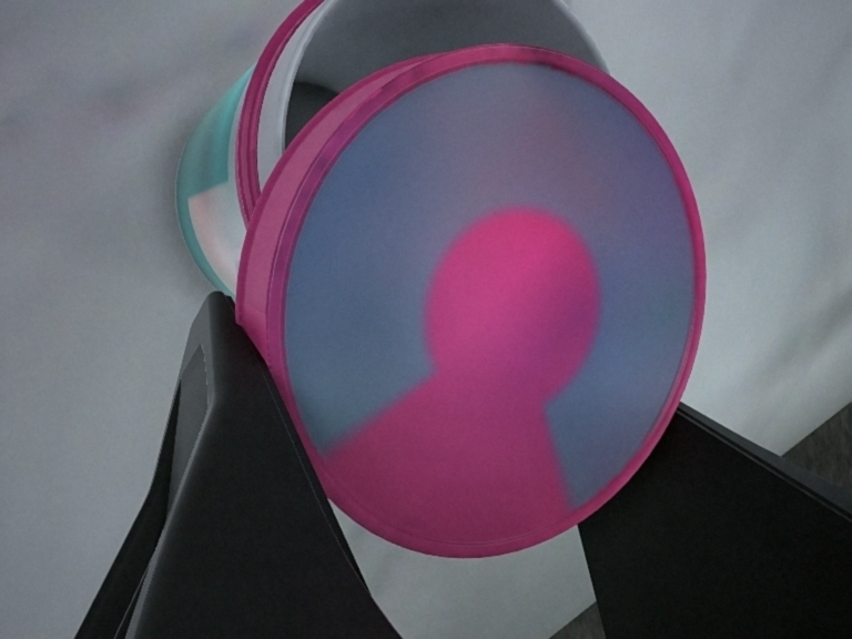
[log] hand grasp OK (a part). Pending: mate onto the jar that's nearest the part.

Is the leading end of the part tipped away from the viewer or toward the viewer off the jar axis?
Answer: away
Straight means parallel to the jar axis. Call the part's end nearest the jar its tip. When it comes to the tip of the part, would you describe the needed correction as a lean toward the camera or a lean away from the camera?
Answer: Toward
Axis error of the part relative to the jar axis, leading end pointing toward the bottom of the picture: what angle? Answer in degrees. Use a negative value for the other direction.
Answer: -5
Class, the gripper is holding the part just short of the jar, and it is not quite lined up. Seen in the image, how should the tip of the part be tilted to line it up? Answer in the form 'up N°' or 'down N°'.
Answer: down 5°
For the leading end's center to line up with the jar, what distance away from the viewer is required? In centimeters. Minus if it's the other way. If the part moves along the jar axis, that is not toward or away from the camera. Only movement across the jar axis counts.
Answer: +0.82
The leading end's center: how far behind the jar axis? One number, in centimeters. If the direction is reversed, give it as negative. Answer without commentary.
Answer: -0.82
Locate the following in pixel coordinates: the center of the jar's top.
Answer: (477, 162)
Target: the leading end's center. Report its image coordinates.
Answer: (473, 301)
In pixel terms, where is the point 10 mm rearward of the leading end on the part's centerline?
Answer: (509, 311)
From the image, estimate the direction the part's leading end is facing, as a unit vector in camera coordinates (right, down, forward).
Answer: [-0.45, -0.16, 0.88]
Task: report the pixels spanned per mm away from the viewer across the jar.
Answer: 5.1
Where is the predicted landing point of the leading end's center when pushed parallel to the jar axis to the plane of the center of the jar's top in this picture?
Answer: (444, 299)
